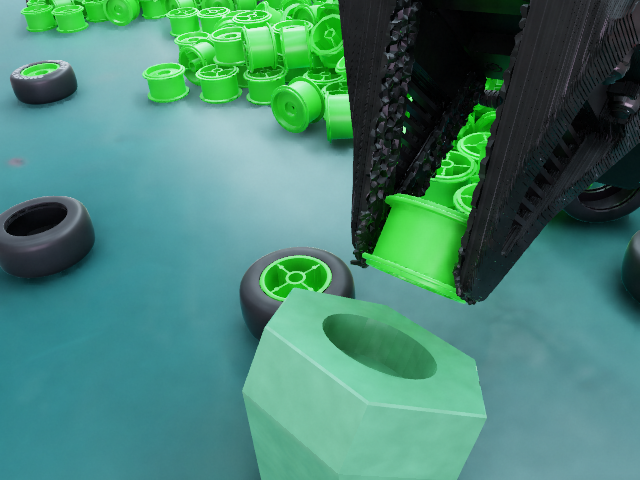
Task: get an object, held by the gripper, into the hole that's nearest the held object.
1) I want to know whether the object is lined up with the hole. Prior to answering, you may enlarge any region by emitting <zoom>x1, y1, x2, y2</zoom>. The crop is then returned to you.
<zoom>240, 120, 540, 420</zoom>
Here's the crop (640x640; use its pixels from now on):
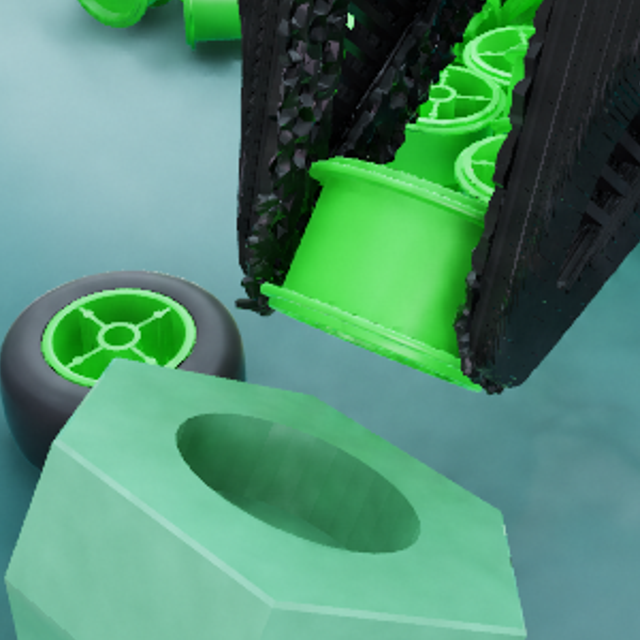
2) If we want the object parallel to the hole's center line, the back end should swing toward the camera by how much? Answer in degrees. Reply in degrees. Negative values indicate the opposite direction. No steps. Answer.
17
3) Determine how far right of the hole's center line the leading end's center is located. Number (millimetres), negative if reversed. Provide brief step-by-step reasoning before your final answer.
Leading end at [371, 348], hole at [298, 478]
Gap along the axis ≈ 19.9 mm
Pushed straight in, it lands at [318, 474]
Its miss has a component of 17.8 px right
Scale that way ≈ 7.28 px/mm
Offset = 17.8 / 7.28 = 2.4 mm
Final answer: 2.4
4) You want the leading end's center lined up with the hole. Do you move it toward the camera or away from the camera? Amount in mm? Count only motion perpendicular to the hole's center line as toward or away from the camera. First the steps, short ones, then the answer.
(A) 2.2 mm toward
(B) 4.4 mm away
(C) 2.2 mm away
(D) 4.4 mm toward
Leading end at [371, 348], hole at [298, 478]
Gap along the axis ≈ 19.9 mm
Pushed straight in, it lands at [318, 474]
Its miss has a component of 11.9 px away from the camera
Scale that way ≈ 2.69 px/mm
Offset = 11.9 / 2.69 = 4.4 mm
Final answer: D
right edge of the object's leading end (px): [491, 397]
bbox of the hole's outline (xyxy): [175, 413, 420, 553]
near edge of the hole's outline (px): [276, 528]
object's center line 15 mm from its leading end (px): [413, 247]
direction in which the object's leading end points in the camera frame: [-0.38, 0.92, -0.04]
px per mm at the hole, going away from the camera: 2.7
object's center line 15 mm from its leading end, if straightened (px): [413, 249]
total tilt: 17 deg
